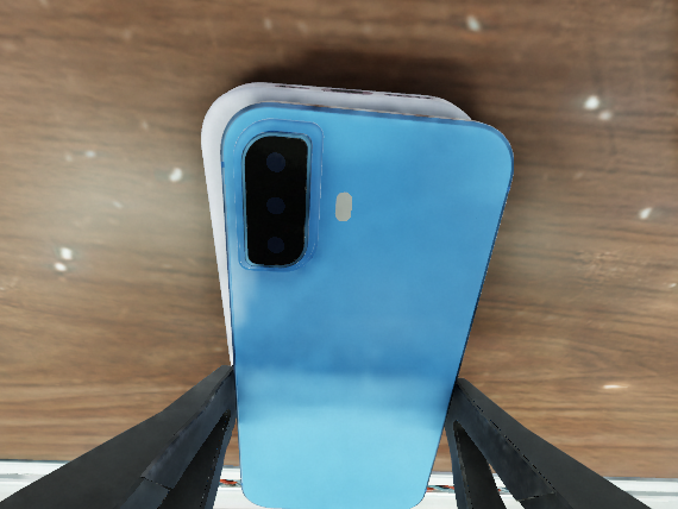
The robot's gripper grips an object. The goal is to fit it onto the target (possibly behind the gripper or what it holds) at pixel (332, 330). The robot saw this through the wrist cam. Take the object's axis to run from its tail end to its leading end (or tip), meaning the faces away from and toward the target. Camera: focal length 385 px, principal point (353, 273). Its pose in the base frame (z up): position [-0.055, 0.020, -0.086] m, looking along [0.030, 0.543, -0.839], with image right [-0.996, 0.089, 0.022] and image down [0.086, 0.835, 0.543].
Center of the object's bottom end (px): (348, 351)
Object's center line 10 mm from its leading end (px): (348, 371)
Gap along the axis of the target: 10.3 mm
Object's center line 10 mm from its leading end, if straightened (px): (348, 374)
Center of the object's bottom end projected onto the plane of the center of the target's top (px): (347, 330)
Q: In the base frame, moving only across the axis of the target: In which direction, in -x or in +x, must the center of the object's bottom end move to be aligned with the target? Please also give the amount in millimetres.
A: +x, 5.2 mm
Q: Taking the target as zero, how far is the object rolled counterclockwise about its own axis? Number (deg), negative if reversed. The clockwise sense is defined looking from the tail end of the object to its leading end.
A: -1
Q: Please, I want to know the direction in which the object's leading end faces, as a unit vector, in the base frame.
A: [0.01, 0.11, -0.99]
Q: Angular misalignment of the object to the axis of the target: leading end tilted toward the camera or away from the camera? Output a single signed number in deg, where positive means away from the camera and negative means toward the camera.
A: 6
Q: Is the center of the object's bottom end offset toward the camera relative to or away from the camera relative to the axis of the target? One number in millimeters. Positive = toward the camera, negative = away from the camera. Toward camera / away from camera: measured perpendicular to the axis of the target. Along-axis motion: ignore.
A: 0.2
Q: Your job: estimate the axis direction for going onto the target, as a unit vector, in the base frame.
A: [0.00, 0.00, -1.00]
